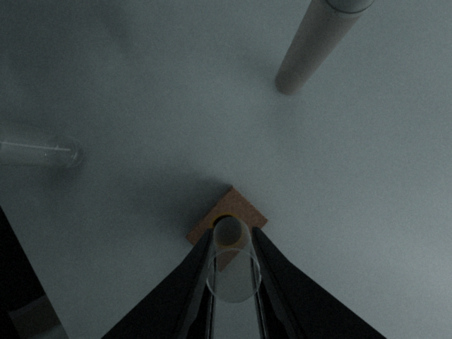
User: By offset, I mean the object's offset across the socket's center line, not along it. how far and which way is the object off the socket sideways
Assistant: 3 mm right
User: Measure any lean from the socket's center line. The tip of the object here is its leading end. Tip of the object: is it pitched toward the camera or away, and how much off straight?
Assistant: Toward, 3.5°
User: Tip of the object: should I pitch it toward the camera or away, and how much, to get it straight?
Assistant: Away, 3.5°
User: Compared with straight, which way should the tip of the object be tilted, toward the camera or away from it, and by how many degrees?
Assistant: Away from the camera, 3.5°
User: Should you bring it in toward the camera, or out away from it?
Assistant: Out away from it
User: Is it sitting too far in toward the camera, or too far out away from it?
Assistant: Too far in toward the camera
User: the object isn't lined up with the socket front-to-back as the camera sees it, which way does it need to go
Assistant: back, away from the camera
